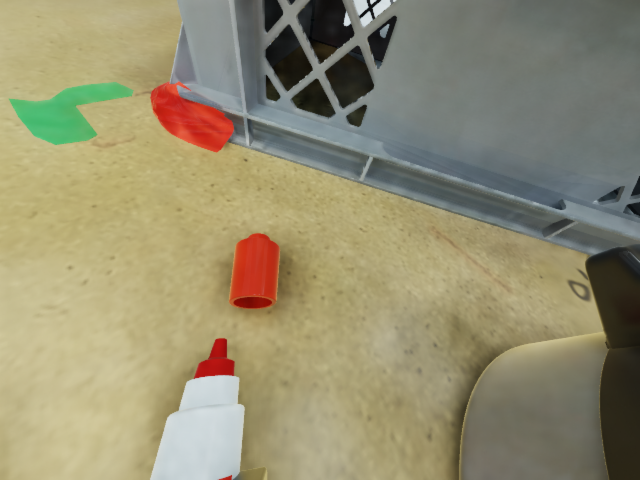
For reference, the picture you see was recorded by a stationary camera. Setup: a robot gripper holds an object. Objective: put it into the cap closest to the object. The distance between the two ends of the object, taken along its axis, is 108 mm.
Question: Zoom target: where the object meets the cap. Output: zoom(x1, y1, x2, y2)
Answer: zoom(110, 170, 420, 480)
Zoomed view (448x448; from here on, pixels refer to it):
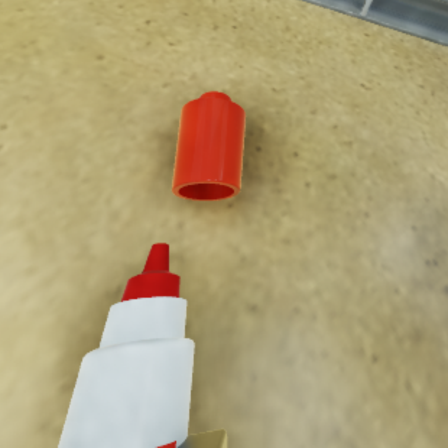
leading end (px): [160, 245]
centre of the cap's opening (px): [206, 192]
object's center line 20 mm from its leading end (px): [136, 381]
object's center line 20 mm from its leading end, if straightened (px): [138, 379]
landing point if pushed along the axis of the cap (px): [170, 182]
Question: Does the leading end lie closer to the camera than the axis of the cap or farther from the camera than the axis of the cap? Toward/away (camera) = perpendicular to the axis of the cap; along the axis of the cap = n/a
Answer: closer
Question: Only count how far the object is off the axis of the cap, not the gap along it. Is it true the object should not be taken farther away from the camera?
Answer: No
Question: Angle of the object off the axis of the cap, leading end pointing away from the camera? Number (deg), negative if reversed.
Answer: 9
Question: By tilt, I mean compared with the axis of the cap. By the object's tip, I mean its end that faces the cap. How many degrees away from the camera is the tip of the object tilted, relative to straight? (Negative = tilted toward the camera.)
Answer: 9°
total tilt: 9 degrees
